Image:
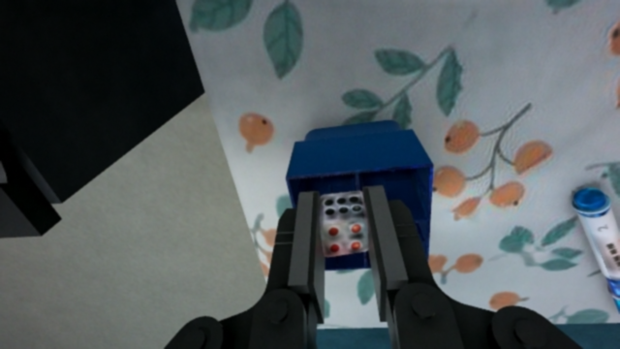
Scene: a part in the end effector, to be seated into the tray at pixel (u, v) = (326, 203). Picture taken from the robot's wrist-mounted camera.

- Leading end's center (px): [342, 208]
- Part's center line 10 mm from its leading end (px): [343, 227]
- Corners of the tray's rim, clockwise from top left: [288, 179], [356, 173], [360, 224], [300, 228]
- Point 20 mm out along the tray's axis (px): [325, 234]
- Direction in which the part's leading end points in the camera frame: [0.06, -0.54, 0.84]
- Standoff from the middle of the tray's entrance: 1.8 cm
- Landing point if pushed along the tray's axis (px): [341, 182]
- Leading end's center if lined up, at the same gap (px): [325, 230]
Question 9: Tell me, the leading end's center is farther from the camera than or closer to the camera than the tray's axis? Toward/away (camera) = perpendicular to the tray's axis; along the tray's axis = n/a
Closer
